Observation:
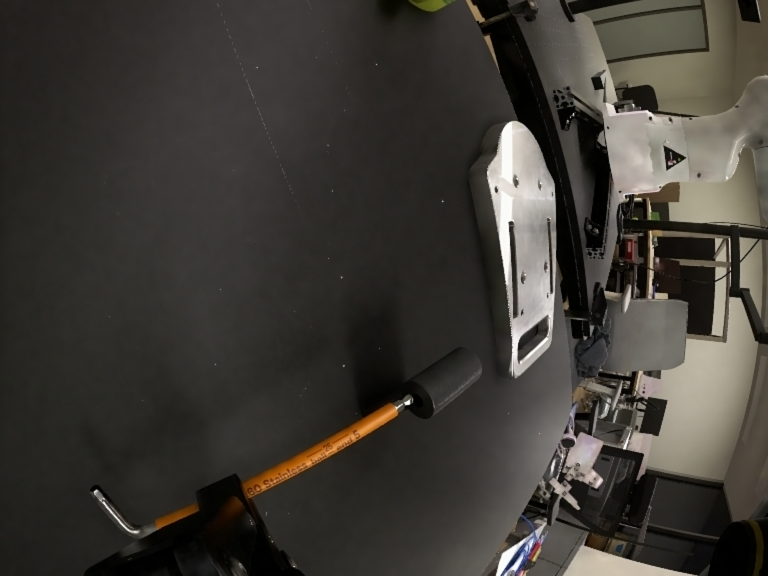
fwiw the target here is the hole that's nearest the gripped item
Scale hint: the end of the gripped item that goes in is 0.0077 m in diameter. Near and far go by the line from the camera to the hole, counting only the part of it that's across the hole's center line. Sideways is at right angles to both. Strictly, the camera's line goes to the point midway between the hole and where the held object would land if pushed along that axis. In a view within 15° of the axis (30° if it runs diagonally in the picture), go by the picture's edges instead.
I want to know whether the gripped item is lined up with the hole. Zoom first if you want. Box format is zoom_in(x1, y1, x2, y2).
zoom_in(370, 360, 470, 460)
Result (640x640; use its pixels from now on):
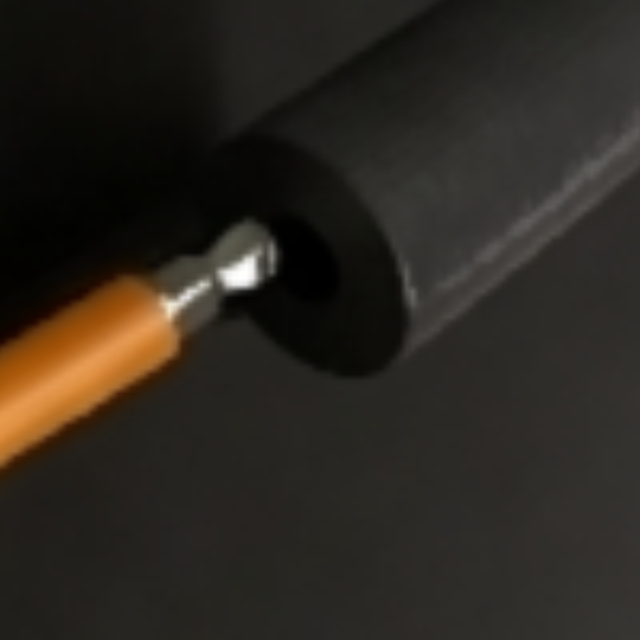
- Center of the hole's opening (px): (299, 259)
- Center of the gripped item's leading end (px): (263, 241)
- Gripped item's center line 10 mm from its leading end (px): (167, 303)
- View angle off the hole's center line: 55°
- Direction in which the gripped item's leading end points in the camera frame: [0.80, -0.34, 0.50]
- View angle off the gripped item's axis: 65°
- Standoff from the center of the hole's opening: 2.7 mm
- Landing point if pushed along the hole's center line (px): (286, 226)
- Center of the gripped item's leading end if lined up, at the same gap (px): (277, 274)
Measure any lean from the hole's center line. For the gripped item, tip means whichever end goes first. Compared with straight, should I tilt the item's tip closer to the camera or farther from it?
Farther from the camera.
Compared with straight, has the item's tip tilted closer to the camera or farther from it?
Closer to the camera.
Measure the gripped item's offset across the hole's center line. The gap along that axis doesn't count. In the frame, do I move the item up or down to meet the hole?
down
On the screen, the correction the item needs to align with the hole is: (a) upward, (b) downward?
(b) downward
